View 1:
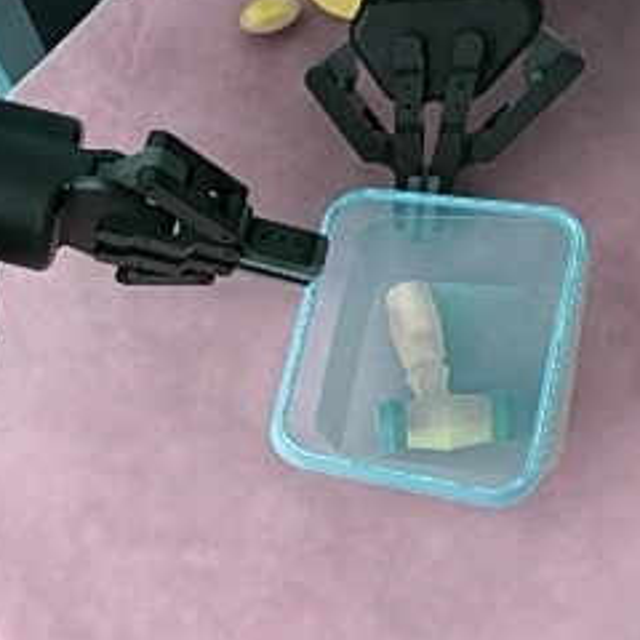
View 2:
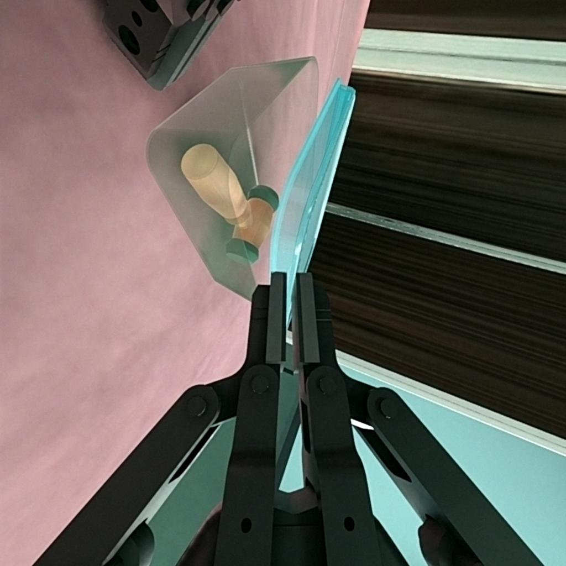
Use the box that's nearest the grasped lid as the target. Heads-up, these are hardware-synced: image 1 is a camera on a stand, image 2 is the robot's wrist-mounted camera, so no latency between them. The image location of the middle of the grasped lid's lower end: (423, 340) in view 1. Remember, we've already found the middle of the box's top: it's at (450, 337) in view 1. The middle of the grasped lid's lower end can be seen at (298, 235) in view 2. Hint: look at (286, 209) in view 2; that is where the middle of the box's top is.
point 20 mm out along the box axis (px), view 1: (452, 317)
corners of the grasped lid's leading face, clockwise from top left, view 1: (330, 188), (593, 215), (531, 517), (262, 459)
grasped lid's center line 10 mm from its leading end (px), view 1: (425, 332)
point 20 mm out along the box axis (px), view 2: (315, 217)
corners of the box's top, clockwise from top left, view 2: (320, 44), (309, 226), (264, 316), (213, 158)
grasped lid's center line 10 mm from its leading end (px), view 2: (312, 239)
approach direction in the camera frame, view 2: [-0.92, -0.31, 0.25]
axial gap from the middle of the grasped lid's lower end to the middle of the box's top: 12.3 mm
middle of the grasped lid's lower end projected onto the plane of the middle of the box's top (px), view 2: (281, 230)
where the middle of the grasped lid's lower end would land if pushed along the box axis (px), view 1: (422, 352)

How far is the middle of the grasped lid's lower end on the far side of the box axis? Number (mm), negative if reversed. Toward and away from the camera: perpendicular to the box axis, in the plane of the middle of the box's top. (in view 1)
-8.2

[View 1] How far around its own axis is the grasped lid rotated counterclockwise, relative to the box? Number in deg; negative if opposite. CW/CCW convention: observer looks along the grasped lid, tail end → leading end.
-2

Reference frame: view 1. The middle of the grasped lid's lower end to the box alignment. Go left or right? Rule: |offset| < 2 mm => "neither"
right

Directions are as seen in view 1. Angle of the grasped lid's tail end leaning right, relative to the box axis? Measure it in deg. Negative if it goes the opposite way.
5

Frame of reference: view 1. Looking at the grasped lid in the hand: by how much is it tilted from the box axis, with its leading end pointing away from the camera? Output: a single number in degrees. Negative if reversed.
7

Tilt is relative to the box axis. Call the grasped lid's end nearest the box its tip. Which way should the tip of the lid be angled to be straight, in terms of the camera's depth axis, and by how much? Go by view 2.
Away from the camera, 8°
